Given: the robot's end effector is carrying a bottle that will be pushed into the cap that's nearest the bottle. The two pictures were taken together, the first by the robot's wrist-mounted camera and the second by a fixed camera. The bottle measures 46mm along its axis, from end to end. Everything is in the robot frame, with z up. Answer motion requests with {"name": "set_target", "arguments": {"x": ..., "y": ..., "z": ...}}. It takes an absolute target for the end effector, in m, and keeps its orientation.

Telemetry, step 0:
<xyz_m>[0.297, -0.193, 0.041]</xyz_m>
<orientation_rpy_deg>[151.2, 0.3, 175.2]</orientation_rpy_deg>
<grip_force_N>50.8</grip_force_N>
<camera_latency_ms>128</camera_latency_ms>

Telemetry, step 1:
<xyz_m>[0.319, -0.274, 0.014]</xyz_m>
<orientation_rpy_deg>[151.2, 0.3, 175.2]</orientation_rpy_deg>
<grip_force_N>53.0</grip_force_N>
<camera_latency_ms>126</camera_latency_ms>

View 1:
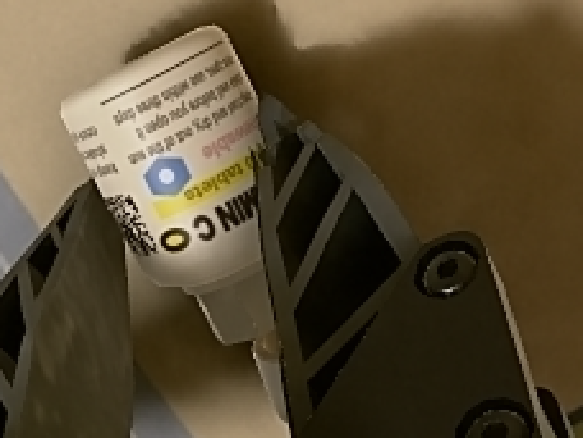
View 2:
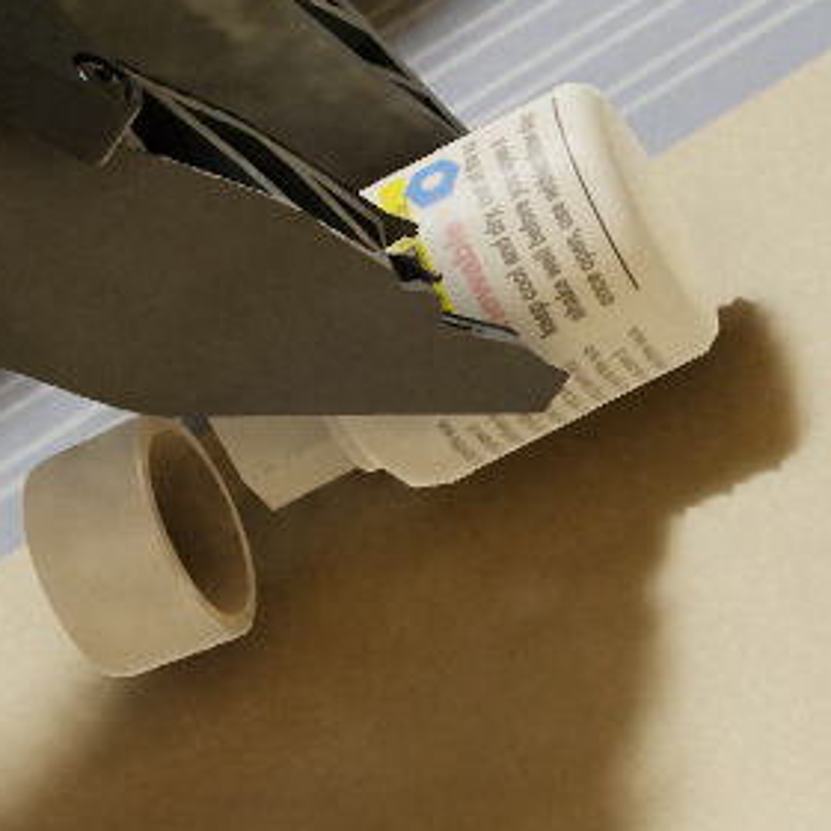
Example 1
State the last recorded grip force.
53.0 N
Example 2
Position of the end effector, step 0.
[0.297, -0.193, 0.041]
